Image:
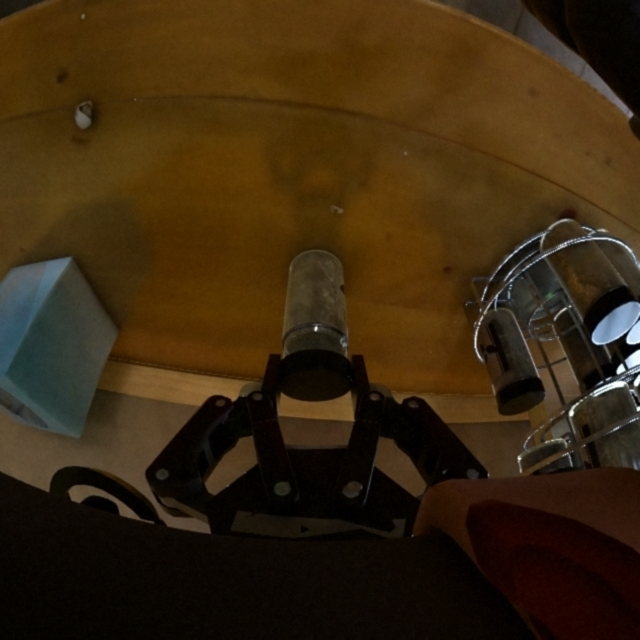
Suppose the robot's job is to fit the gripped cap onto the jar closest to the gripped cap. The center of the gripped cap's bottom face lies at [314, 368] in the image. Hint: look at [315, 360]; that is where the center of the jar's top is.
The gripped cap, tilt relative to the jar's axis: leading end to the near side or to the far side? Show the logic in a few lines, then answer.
If it were straight, the gripped cap would be seen about 57° from end-on
It's seen about 61° from end-on
Its rear end leans 61 - 57 = 4° to the far side, so its leading end points to the near side
=> near side
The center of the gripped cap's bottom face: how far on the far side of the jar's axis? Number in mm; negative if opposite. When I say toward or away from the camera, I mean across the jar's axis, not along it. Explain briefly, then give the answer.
Leading end at [314, 368], jar at [315, 360]
Gap along the axis ≈ 7.7 mm
Pushed straight on, it lands at [315, 358]
Its miss has a component of 2.2 px to the near side
Scale that way ≈ 0.91 px/mm
Offset = 2.2 / 0.91 = 2.4 mm
=> -2.4
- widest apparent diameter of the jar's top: 64 px
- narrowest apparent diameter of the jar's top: 36 px
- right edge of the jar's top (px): [347, 360]
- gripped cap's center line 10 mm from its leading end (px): [315, 383]
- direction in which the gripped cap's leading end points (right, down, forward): [-0.02, -0.79, 0.61]
